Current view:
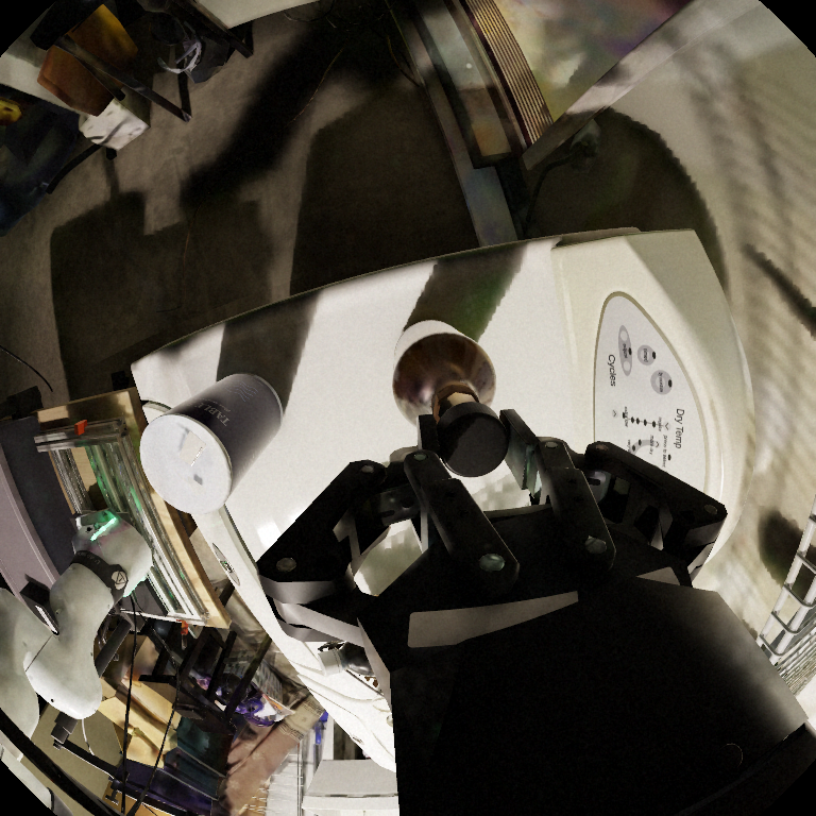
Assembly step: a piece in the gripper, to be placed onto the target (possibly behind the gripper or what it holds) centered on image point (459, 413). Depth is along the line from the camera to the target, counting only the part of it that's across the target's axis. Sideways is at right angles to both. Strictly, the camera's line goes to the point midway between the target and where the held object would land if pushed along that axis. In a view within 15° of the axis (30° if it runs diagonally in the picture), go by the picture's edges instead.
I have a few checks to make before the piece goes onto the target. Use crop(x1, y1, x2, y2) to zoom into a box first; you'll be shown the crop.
crop(410, 380, 520, 490)
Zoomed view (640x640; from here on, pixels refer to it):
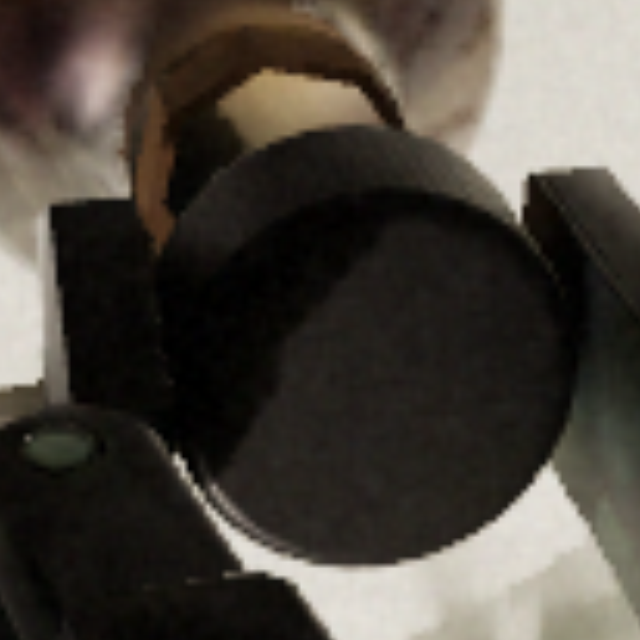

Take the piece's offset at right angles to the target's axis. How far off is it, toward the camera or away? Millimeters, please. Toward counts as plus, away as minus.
-3 mm

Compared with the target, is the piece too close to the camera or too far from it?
Too far

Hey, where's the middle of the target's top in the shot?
(286, 192)

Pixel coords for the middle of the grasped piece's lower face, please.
(342, 311)

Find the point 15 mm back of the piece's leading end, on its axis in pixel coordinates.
(380, 393)

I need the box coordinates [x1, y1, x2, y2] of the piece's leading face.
[145, 124, 533, 485]

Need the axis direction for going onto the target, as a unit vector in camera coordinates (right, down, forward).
[-0.02, -0.30, 0.95]

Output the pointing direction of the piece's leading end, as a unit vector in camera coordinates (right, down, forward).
[-0.03, -0.33, 0.94]

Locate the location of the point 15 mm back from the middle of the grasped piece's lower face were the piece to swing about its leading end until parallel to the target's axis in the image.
(379, 388)

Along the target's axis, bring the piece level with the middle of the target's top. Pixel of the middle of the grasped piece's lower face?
(297, 216)

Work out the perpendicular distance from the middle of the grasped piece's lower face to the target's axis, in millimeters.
3 mm
